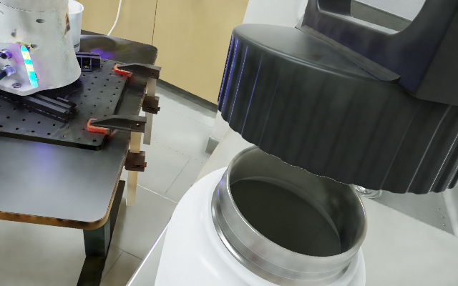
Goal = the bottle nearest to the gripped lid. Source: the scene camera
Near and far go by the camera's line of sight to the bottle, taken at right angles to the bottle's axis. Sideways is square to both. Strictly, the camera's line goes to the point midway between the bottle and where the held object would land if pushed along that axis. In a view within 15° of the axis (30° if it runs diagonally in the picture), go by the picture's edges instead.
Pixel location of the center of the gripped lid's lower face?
(331, 125)

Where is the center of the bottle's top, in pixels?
(297, 191)

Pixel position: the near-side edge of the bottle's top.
(268, 243)

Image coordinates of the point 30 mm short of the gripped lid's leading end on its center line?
(370, 19)

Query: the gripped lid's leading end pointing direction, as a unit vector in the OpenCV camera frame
[-0.19, 0.88, 0.44]

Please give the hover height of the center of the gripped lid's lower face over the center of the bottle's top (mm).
36.8 mm

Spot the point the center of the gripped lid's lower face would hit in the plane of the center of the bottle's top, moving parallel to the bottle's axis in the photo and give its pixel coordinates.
(286, 203)

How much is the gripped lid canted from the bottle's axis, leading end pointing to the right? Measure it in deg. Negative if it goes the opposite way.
8.8

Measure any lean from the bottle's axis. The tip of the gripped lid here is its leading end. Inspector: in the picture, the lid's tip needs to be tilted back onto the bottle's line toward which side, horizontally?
Left

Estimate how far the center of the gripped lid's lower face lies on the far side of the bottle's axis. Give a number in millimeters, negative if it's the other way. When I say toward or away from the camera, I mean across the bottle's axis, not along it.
-8.6

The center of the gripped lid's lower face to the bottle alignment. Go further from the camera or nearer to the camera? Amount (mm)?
Further, 8.6 mm

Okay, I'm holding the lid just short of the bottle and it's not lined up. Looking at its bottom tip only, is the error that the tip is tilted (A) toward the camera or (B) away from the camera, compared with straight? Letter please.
A

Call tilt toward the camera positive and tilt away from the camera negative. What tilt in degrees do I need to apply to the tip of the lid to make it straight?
-9.5°
